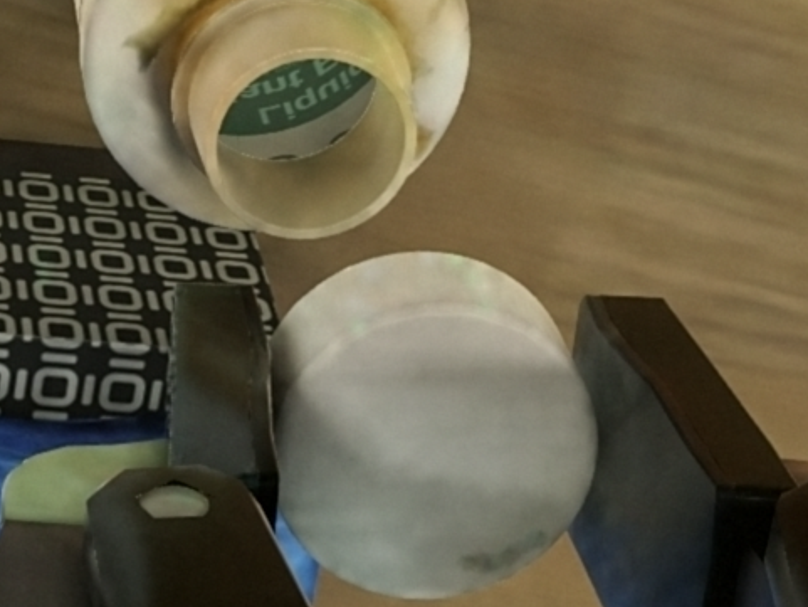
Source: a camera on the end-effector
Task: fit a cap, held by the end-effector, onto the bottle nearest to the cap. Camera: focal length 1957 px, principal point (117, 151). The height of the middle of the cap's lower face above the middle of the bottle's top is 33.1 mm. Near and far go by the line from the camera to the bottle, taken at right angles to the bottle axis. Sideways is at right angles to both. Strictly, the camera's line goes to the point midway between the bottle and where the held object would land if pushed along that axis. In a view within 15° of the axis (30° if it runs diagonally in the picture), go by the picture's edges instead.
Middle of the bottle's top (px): (311, 146)
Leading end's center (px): (411, 398)
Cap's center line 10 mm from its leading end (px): (431, 452)
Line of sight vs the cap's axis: 28 degrees
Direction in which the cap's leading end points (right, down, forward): [-0.02, -0.32, 0.95]
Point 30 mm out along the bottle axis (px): (370, 305)
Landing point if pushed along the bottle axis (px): (341, 213)
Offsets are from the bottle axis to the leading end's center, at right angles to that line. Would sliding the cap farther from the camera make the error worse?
Yes
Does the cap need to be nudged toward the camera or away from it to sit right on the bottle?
Toward it
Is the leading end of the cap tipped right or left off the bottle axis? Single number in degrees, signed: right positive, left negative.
0
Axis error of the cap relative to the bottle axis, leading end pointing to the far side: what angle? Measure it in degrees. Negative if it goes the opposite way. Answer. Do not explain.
9
